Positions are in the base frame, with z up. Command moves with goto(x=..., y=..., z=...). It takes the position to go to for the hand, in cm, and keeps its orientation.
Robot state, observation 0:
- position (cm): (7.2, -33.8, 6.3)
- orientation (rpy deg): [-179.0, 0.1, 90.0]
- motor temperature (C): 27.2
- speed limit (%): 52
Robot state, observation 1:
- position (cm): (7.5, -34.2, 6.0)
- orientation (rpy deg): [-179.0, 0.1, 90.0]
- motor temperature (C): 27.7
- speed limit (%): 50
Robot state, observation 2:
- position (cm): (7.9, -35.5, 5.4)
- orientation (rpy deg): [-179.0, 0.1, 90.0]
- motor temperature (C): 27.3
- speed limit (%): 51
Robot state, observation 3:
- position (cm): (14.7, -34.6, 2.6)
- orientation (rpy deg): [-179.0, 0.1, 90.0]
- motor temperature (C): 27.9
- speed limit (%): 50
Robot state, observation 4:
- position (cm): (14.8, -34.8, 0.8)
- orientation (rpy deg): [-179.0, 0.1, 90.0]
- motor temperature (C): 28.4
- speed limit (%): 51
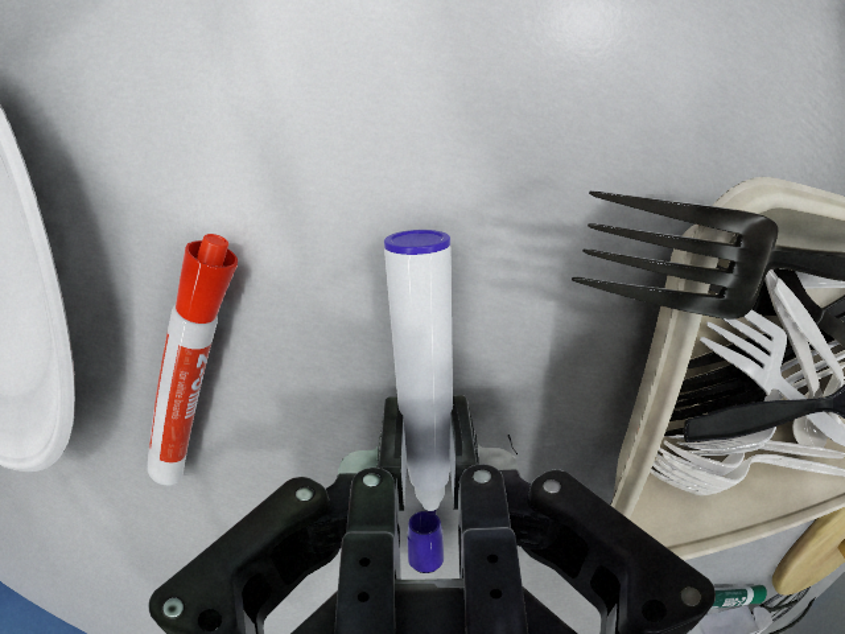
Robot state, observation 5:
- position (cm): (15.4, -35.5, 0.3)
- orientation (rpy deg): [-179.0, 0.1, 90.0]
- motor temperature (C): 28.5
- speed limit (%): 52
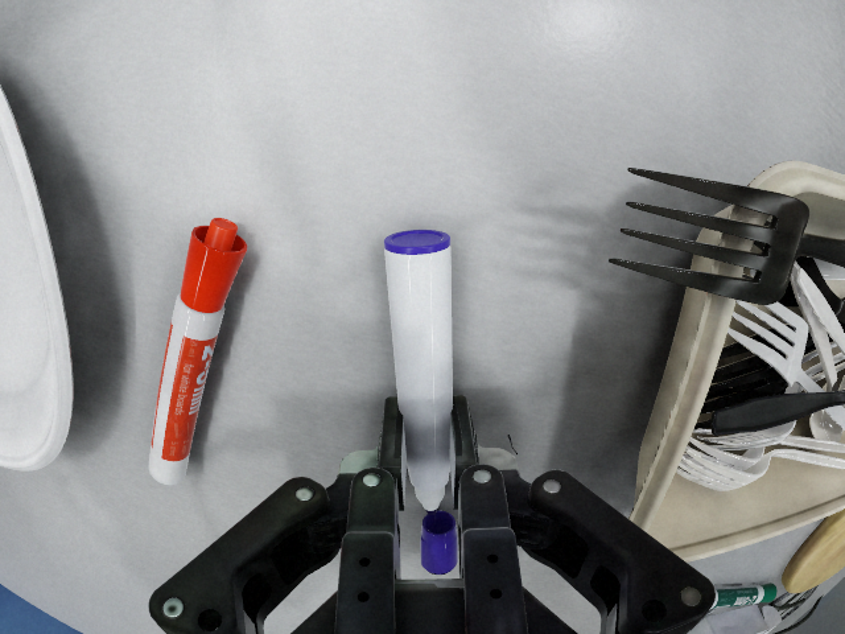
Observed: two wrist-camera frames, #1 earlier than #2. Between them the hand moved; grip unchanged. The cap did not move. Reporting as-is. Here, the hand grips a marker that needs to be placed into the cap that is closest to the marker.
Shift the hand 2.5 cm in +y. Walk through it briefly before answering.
Now at (15.4, -35.5, 0.3)
Move by (0.0, 2.5, 0.0)
x: 15.4 + 0.0 = 15.4
y: -35.5 + 2.5 = -33.0
z: 0.3 + 0.0 = 0.3
=> goto(x=15.4, y=-33.0, z=0.3)

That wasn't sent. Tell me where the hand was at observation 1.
(7.5, -34.2, 6.0)
